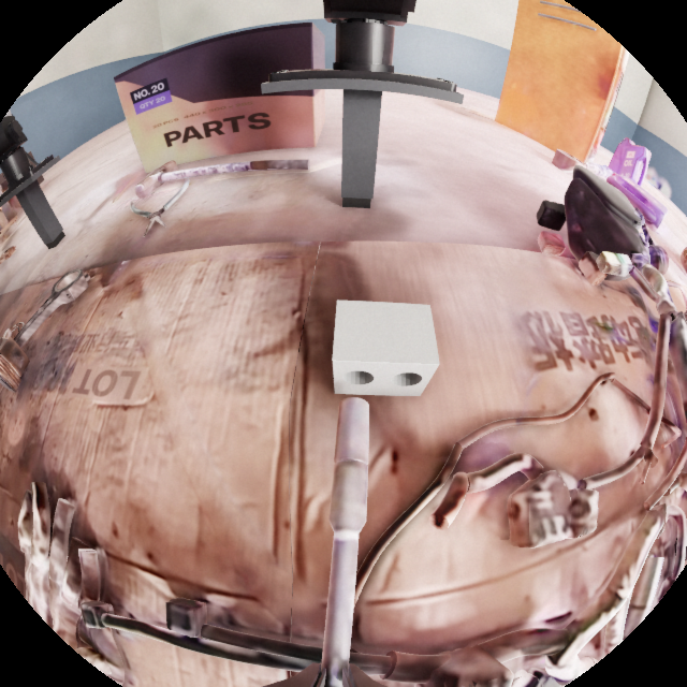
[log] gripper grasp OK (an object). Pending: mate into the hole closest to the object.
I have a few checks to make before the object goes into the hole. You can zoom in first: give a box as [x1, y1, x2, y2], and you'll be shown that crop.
[250, 330, 440, 520]
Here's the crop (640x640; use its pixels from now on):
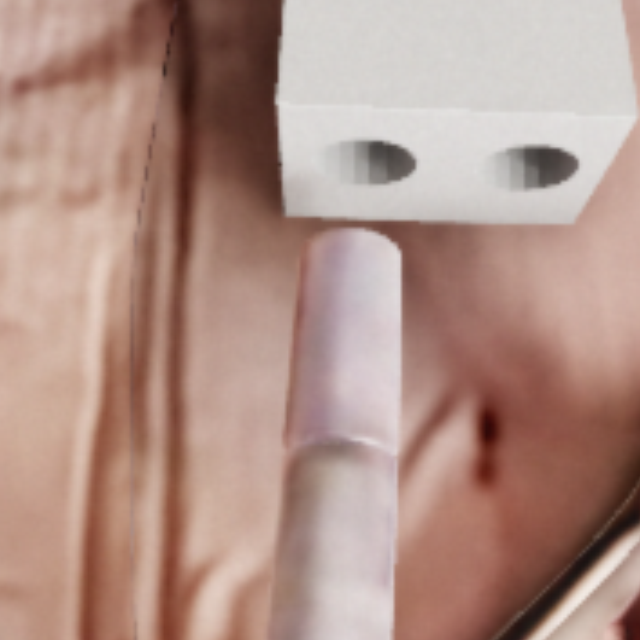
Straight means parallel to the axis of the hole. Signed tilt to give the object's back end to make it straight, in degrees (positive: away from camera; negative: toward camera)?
+11°
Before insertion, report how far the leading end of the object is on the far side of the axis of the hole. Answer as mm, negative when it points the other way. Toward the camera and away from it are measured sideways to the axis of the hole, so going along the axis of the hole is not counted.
5
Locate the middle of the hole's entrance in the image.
(364, 163)
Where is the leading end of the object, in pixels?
(350, 254)
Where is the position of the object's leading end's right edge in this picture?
(401, 255)
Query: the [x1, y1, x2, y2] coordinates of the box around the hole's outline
[311, 139, 417, 185]
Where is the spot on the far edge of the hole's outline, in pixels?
(363, 185)
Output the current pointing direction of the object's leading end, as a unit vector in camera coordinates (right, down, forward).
[0.06, -0.71, 0.70]
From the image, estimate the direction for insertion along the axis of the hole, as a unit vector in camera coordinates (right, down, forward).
[0.05, -0.84, 0.54]
